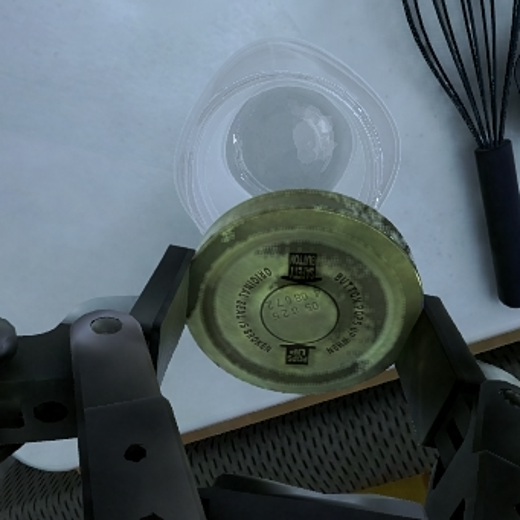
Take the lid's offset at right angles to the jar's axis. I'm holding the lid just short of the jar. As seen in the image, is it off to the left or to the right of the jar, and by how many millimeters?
To the right, 5.9 mm

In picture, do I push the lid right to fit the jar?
No

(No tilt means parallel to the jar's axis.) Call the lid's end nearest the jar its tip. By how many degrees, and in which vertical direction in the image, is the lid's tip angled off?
13.7° up

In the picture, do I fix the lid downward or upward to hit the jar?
Fix it upward in the picture.

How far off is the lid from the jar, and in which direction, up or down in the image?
29.5 mm down
